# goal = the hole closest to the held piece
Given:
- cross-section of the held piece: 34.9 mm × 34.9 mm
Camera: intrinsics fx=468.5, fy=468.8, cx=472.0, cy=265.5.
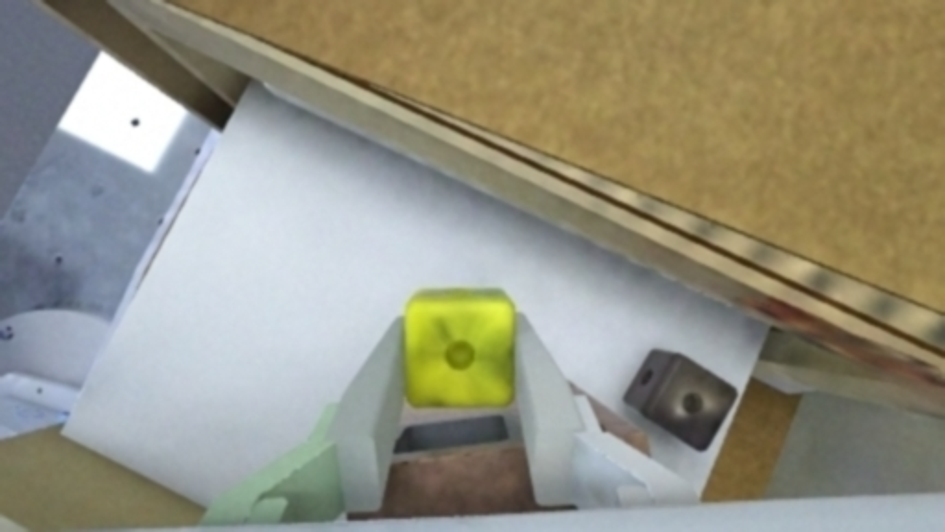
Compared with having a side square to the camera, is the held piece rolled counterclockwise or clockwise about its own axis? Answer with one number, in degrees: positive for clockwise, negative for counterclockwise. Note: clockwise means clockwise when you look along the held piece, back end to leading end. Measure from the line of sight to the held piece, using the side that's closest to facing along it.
0
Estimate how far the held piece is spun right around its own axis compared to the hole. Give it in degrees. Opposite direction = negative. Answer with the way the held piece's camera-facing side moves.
2
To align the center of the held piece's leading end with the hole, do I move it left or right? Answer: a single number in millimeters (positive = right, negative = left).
-4.2
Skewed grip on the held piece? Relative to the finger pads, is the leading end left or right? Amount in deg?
2° left
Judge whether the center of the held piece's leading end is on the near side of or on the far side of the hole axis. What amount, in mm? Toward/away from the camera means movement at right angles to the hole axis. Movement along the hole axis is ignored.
Hard to tell from this view: somewhere between 0.0 mm and 11.0 mm to the far side. I'd look again from closer, or from another side.
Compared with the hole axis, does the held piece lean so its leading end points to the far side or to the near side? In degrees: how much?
11° to the far side
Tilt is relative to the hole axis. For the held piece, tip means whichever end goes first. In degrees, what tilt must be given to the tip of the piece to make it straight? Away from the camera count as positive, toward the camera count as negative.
-11°
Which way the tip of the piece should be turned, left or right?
It should be turned to the right.
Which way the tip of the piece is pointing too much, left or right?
It points too much to the left.
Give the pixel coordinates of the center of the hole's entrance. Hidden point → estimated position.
(452, 432)
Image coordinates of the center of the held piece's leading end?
(459, 391)
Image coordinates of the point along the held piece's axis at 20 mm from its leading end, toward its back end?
(460, 335)
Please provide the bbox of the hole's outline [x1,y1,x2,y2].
[388, 414, 509, 455]
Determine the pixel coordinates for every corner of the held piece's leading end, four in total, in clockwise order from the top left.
(415, 376), (503, 376), (513, 409), (406, 410)
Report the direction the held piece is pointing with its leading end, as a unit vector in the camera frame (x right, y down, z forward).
[-0.01, 1.00, 0.08]
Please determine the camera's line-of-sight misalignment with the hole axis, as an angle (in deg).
77
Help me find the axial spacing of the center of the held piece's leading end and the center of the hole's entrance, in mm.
12.5
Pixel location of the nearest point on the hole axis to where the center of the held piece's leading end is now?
(447, 394)
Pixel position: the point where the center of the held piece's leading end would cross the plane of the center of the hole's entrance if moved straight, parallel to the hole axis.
(464, 428)
